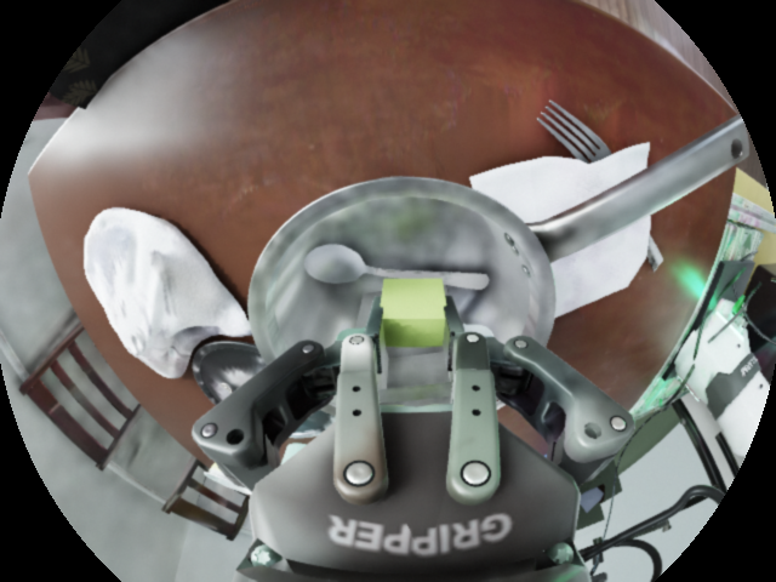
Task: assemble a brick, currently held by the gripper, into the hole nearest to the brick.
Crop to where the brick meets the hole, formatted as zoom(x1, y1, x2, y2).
zoom(290, 260, 470, 440)
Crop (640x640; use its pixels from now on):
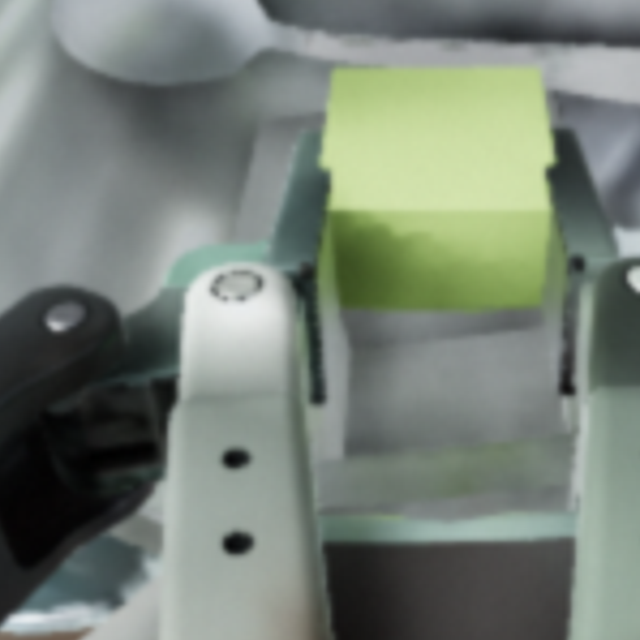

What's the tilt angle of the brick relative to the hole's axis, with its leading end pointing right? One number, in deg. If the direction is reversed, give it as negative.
-8

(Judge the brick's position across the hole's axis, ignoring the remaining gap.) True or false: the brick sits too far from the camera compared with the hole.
True

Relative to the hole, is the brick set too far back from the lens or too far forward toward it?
Too far back from the lens, 18.2 mm.

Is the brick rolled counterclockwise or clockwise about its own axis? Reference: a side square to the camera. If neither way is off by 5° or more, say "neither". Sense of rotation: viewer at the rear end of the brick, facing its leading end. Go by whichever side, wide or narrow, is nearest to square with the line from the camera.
neither

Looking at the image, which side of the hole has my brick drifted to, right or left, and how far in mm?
Right, 2.7 mm

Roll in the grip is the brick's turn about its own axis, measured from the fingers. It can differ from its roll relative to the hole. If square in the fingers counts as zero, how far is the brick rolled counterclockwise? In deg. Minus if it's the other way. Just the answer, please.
0

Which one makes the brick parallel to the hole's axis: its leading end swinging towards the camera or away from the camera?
Towards

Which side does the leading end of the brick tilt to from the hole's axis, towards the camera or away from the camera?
Away

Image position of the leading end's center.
(437, 250)

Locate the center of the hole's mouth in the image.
(440, 356)

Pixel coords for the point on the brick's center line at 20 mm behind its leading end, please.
(437, 152)

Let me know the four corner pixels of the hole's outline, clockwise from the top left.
(332, 290), (545, 263), (571, 433), (316, 460)

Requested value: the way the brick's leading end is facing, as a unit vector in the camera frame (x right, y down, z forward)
[0.05, 0.80, 0.60]

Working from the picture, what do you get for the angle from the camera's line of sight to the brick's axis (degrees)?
44°

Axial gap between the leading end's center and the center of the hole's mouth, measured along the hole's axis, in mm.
4.6 mm

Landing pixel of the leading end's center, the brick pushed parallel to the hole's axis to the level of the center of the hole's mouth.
(441, 271)

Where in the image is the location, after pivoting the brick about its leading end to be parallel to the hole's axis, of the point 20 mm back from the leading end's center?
(416, 146)
